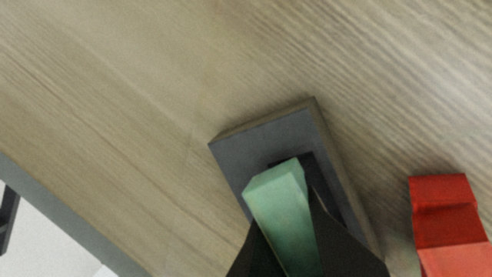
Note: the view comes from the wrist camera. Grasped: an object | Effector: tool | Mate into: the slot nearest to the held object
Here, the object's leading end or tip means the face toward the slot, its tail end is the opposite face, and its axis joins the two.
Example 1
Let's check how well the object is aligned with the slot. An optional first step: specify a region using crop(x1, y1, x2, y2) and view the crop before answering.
crop(190, 77, 390, 277)
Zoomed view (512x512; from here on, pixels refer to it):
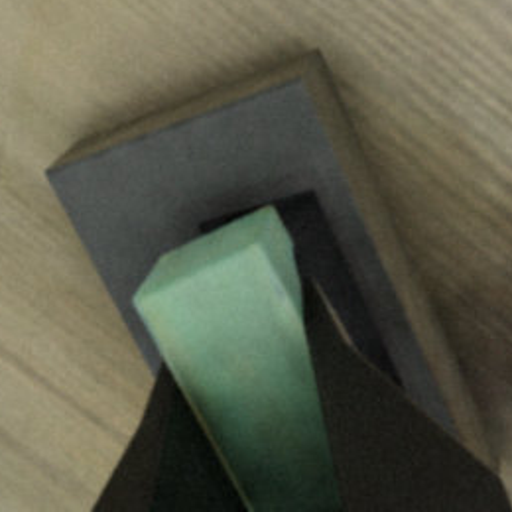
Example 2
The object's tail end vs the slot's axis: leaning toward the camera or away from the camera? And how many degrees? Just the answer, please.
13 deg toward
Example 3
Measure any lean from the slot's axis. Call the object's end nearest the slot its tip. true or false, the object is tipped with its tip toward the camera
false
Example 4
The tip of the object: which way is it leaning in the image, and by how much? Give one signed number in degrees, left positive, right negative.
3°
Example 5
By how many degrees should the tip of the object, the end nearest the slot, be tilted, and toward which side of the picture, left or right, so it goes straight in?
3° to the right
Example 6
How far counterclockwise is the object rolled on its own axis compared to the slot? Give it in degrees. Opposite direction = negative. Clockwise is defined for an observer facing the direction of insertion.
6
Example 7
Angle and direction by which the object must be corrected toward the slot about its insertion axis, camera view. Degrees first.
6° clockwise
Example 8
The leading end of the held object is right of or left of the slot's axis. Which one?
left
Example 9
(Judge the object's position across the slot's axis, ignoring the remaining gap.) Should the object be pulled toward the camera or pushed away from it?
pulled
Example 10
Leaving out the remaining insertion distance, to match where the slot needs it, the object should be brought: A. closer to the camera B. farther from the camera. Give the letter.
A
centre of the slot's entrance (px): (304,315)
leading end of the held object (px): (277,342)
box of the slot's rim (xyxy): [197, 188, 413, 425]
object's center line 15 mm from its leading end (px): (269,371)
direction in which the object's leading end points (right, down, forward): [0.25, -0.20, 0.95]
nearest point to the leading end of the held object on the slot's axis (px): (294,345)
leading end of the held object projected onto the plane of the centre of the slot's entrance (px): (288,312)
